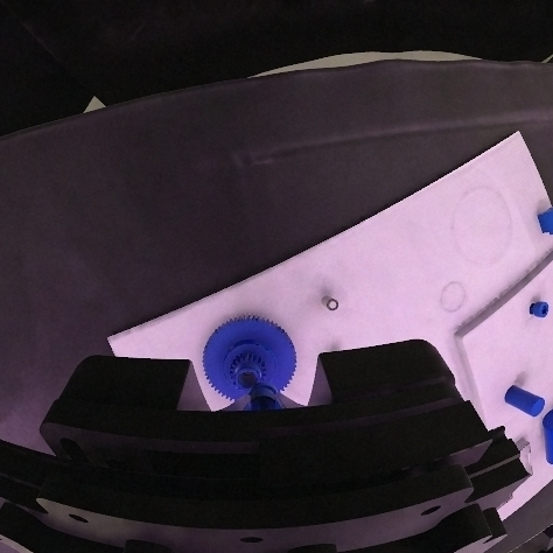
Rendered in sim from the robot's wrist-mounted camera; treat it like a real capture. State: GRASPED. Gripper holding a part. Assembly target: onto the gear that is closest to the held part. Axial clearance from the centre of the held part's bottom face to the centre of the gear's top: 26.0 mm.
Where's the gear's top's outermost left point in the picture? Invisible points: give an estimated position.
(233, 379)

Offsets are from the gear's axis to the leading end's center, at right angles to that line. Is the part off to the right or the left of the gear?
It's off to the right.

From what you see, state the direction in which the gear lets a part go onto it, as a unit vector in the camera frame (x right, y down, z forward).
[0.04, 0.16, 0.99]

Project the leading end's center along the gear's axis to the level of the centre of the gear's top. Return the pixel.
(261, 376)

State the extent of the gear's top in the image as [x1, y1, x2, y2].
[234, 367, 261, 391]

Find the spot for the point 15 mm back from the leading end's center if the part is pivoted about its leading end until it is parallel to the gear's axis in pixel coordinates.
(263, 406)

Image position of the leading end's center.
(262, 394)

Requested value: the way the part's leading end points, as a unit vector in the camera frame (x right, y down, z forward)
[0.06, 0.10, 0.99]
